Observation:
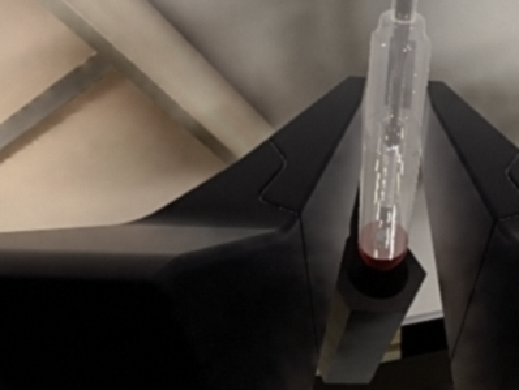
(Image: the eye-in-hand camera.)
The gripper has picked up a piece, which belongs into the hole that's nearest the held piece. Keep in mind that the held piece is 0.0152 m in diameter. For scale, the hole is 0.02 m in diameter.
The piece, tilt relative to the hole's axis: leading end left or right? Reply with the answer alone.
Right
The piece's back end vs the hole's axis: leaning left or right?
Left
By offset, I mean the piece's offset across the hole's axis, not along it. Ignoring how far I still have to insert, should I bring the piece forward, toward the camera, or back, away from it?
I should bring it forward.
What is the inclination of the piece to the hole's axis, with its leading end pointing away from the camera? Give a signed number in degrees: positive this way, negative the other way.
3
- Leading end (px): [382, 255]
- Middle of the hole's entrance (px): [378, 269]
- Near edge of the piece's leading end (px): [375, 271]
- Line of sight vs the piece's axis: 35 degrees
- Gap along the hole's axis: 2.7 mm
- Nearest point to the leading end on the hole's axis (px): [379, 264]
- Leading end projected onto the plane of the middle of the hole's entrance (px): [380, 260]
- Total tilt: 10 degrees
